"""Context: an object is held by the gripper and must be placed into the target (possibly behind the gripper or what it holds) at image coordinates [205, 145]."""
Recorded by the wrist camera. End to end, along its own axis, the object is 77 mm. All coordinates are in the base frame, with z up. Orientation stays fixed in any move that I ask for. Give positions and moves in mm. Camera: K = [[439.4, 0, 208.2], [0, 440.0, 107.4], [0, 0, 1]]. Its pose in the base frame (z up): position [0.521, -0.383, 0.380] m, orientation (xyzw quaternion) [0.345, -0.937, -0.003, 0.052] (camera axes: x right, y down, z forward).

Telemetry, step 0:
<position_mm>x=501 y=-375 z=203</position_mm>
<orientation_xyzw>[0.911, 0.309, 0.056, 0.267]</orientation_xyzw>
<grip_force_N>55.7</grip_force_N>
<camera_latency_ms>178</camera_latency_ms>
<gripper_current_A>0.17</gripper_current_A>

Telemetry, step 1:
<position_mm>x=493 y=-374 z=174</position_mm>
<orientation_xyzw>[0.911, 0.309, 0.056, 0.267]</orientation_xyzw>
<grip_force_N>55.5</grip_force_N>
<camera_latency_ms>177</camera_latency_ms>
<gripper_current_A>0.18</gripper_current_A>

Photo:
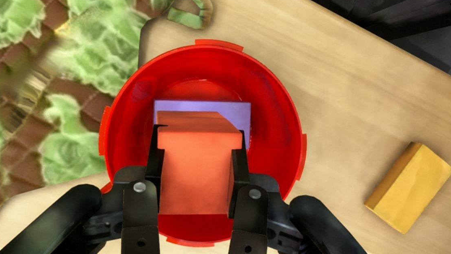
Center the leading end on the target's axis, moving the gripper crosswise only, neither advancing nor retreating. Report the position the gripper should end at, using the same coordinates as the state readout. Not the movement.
x=477 y=-378 z=174
